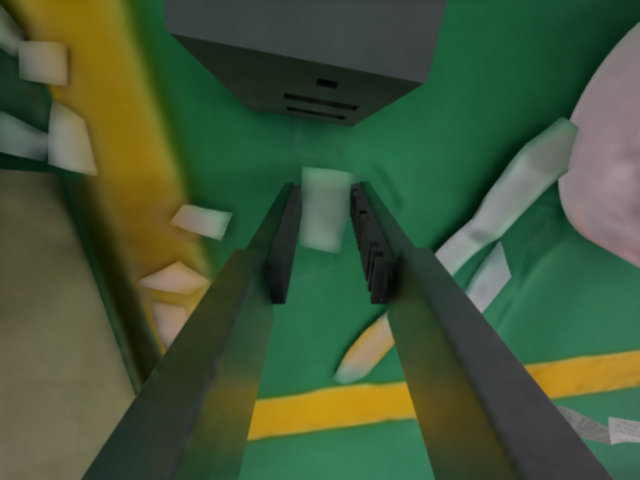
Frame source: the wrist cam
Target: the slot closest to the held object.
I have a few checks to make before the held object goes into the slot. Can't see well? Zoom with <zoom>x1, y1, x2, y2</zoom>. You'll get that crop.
<zoom>170, 0, 440, 270</zoom>
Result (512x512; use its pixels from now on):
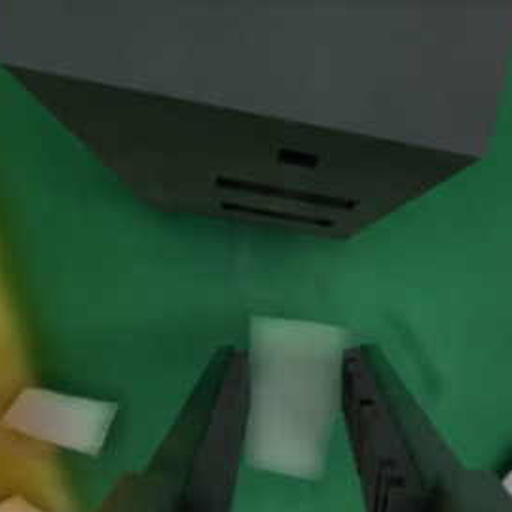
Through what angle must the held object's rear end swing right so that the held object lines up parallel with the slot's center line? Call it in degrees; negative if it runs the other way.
0
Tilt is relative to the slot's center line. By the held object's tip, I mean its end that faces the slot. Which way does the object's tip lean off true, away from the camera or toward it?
Away
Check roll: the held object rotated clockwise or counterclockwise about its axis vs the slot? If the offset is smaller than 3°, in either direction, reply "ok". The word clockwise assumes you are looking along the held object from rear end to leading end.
Counterclockwise
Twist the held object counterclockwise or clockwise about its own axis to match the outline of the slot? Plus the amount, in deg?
11° clockwise
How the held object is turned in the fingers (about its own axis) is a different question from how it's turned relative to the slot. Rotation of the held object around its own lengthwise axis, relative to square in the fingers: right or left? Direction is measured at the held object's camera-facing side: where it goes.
Left
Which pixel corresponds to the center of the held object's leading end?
[304, 321]
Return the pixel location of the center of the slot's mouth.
[285, 194]
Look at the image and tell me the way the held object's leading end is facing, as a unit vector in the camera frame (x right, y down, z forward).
[0.14, -0.96, -0.25]
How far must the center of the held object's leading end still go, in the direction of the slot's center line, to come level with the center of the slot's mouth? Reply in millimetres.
23.4 mm
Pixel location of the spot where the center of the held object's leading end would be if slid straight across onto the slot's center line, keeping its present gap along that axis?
[270, 316]
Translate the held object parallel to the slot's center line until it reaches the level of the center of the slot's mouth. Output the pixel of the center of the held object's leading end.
[321, 199]
